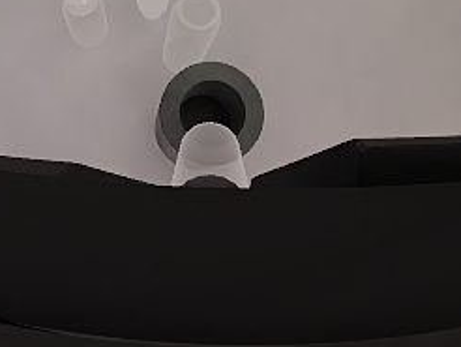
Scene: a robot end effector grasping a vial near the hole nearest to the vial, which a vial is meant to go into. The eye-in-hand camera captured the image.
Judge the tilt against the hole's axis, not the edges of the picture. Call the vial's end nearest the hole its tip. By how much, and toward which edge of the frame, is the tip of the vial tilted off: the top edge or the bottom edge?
19° toward the top edge
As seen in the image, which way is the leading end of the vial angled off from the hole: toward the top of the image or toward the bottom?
top
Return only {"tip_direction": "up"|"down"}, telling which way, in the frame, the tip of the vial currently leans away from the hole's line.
{"tip_direction": "up"}
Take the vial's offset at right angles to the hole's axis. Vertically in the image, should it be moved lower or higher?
Higher
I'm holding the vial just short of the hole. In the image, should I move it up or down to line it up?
up
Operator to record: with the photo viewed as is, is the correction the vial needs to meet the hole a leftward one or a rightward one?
Rightward
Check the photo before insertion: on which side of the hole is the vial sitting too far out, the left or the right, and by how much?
The left, 1.8 mm
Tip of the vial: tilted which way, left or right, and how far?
8° to the right
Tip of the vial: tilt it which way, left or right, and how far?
8° to the left
